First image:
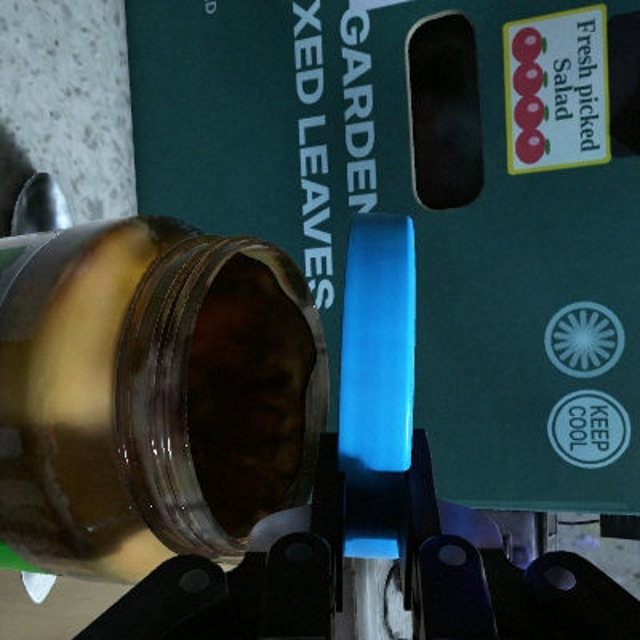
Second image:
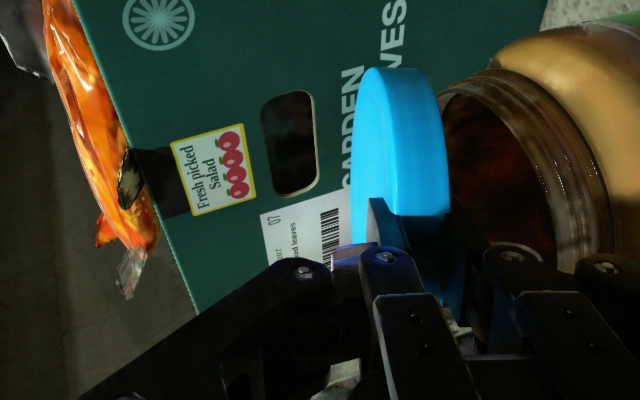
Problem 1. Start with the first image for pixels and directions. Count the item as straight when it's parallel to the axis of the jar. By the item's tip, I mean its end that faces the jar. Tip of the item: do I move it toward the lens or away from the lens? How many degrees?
Away from the lens, 18°
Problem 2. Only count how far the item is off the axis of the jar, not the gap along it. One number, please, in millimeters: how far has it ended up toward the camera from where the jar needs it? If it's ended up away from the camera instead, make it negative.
-11 mm
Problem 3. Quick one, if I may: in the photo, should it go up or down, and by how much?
Down, 2 mm
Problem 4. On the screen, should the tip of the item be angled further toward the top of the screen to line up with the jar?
No
